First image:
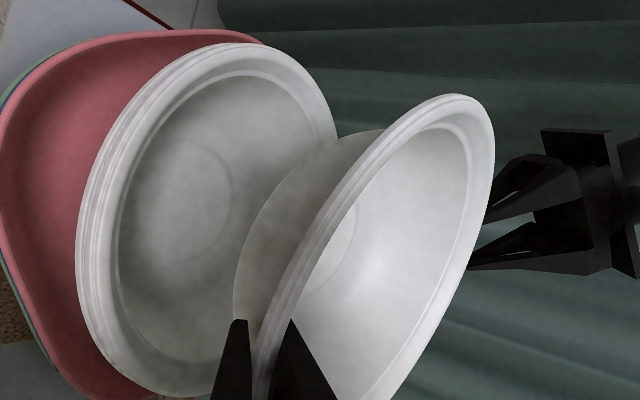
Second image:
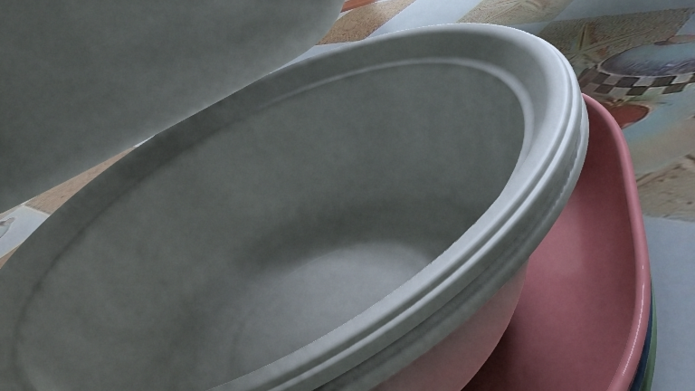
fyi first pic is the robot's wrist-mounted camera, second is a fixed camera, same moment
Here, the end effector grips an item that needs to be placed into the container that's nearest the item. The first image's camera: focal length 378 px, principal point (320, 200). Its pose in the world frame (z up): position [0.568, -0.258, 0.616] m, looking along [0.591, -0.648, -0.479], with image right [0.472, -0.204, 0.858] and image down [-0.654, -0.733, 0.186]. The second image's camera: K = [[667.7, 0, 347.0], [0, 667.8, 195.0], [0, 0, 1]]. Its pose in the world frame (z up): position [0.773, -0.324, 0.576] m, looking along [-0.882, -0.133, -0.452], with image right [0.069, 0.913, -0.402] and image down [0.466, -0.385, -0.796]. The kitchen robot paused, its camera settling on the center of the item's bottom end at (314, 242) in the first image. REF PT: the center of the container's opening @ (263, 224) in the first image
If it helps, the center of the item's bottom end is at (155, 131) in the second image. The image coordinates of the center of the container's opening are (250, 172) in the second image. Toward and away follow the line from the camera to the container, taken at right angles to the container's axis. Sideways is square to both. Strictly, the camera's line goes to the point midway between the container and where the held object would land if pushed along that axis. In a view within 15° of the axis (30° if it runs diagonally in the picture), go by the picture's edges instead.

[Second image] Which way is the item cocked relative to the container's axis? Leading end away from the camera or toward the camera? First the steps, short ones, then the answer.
If it were straight, the item would be seen about 76° from end-on
It's seen about 89° from end-on
Its back end leans 89 - 76 = 13° away from the camera, so its leading end points toward the camera
Final answer: Toward

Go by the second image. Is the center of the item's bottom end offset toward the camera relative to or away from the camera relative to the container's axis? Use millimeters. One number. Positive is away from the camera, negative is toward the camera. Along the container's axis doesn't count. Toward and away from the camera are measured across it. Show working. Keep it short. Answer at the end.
The second image: leading end at (155, 131), container at (250, 172)
The first image: leading end at (314, 242), container at (263, 224)
Let g be the gap along the axis, d the offset away from the second image's camera, and s the offset to the right in the second image
s ≈ -12.2 mm
In the second image it looks 16.0 mm out along the axis: 0.93 g + 0.36 d + 0.02 s = 16.0
In the first image it looks 1.3 mm across the axis (down is positive): 0.95 d - 0.3 s = 1.3
Solving: g = 18.4 mm, d = -2.5 mm
Final answer: -2.5

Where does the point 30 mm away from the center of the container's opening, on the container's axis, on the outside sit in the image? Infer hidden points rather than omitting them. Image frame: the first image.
(326, 242)

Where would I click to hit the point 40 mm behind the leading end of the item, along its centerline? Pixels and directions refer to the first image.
(396, 290)

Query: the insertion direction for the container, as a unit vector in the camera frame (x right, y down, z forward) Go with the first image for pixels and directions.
[-0.86, -0.19, 0.48]

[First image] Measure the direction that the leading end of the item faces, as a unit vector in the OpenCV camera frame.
[-0.74, -0.36, 0.56]

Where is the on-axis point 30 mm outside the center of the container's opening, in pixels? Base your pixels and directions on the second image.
(178, 47)

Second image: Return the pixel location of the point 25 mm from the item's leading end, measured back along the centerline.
(86, 14)

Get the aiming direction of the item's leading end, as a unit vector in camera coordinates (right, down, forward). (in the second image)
[0.45, 0.86, 0.24]

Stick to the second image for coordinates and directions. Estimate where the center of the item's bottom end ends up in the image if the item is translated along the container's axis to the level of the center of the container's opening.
(202, 205)

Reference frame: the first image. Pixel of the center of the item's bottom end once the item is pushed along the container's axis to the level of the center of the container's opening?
(278, 232)
